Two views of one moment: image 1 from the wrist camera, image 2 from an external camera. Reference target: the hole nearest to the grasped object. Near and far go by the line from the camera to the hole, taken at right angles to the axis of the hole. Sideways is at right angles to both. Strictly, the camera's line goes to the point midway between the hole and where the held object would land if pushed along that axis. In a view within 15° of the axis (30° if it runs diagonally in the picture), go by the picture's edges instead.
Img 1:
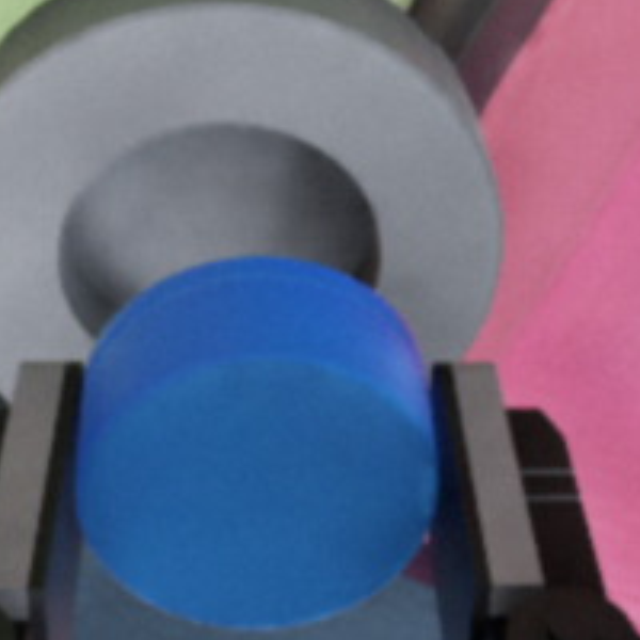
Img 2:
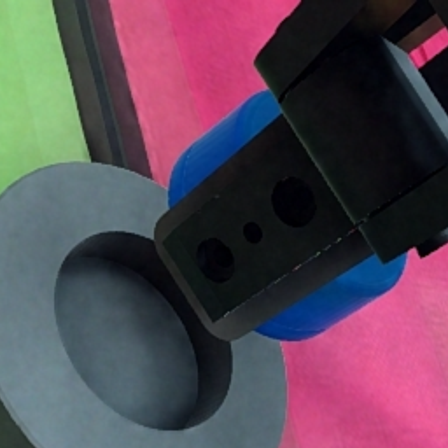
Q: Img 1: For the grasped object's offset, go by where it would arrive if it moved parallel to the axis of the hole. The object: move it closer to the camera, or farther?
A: Farther
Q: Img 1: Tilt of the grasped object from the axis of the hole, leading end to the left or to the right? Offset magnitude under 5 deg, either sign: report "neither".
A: neither
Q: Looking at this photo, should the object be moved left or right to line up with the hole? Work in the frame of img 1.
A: It should be moved left.
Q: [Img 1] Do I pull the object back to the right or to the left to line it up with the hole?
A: left
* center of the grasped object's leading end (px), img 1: (256, 393)
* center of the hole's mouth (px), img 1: (221, 261)
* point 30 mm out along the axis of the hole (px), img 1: (222, 407)
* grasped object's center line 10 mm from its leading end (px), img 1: (257, 449)
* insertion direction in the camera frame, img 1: [-0.08, -0.51, 0.86]
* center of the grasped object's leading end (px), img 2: (255, 241)
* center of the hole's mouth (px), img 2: (149, 327)
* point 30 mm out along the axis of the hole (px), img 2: (249, 258)
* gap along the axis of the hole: 30.3 mm
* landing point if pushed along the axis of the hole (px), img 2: (155, 311)
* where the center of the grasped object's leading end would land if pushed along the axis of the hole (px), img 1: (250, 247)
